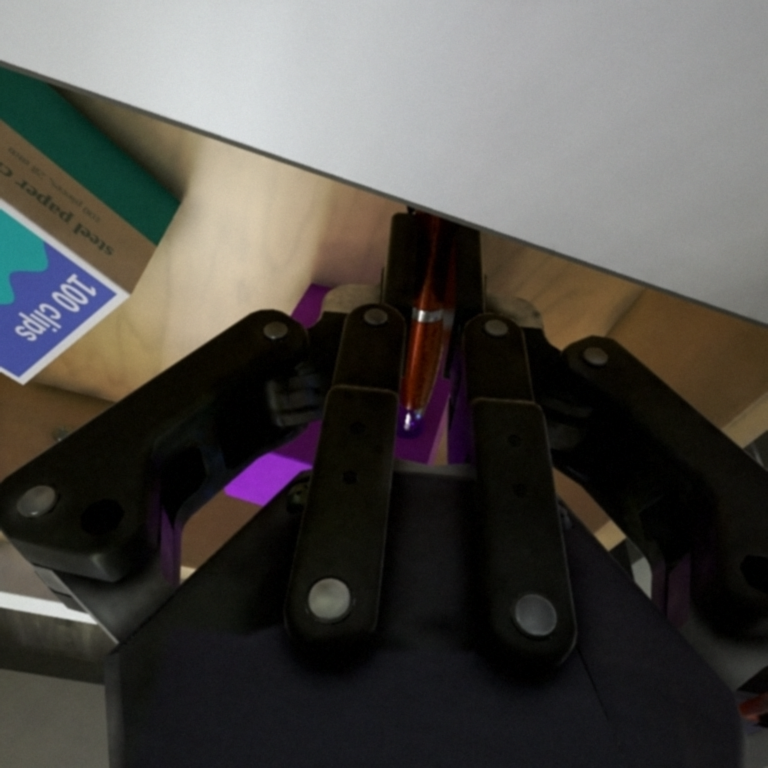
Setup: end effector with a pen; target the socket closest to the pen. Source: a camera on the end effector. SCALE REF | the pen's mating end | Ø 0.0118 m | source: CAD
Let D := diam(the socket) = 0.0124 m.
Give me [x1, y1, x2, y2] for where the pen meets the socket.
[330, 350, 520, 540]
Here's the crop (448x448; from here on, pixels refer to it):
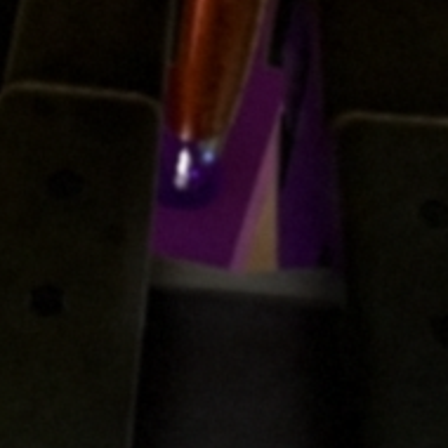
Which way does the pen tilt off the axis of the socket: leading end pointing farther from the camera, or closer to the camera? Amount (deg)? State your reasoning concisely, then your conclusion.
If it were straight, the pen would be seen about 39° from end-on
It's seen about 38° from end-on
Its tail end leans 39 - 38 = 1° closer to the camera, so its leading end points farther from the camera
So: Farther, 1°
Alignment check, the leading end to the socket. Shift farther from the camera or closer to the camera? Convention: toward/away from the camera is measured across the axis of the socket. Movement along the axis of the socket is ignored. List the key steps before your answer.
Leading end at (186, 182), socket at (183, 176)
Gap along the axis ≈ 4.5 mm
Pushed straight in, it lands at (183, 201)
Its miss has a component of 24.6 px closer to the camera
Scale that way ≈ 5.33 px/mm
Offset = 24.6 / 5.33 = 4.6 mm
So: Farther
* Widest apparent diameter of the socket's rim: 84 px
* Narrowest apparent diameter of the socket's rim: 65 px
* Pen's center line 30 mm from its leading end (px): (207, 37)
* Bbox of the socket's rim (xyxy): [141, 144, 224, 209]
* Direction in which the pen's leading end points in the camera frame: [-0.06, 0.67, 0.74]
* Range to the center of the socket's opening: 21.4 cm
